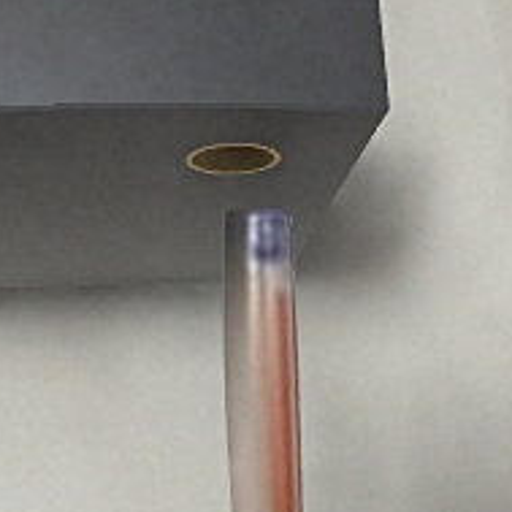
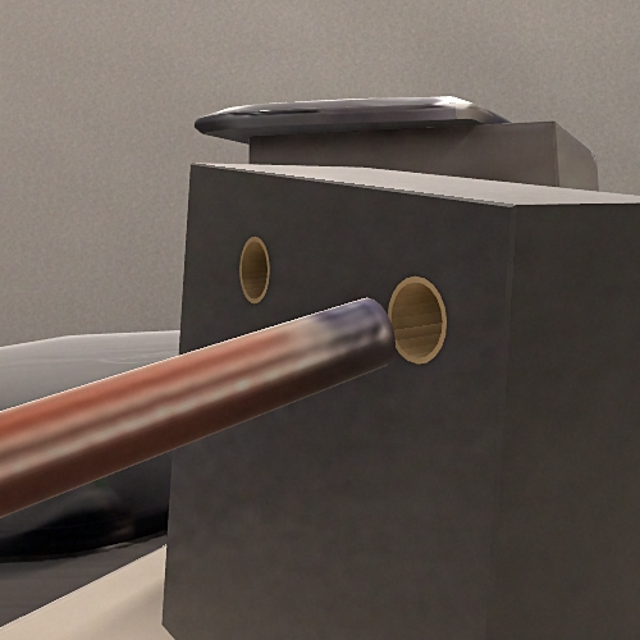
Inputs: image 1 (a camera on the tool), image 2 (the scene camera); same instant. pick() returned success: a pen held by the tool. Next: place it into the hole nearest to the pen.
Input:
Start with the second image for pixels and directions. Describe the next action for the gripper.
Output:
Swing the pen's back end 10° toward the top of the picture, pivoting on its leading end. Shift the pen 0.8 mm toward the top of the picture and 3.2 mm to the far side. Then push it straight in.
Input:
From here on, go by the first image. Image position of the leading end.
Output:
(257, 212)
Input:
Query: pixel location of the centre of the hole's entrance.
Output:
(233, 159)
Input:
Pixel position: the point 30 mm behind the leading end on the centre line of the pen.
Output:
(264, 428)
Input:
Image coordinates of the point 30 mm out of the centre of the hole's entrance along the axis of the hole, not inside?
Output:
(238, 370)
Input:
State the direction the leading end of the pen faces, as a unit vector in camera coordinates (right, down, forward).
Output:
[-0.03, -1.00, -0.09]
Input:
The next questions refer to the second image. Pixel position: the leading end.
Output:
(374, 331)
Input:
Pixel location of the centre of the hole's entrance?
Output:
(415, 319)
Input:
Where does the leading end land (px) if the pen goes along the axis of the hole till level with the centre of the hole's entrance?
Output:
(430, 323)
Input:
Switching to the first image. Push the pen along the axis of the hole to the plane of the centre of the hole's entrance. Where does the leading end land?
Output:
(256, 159)
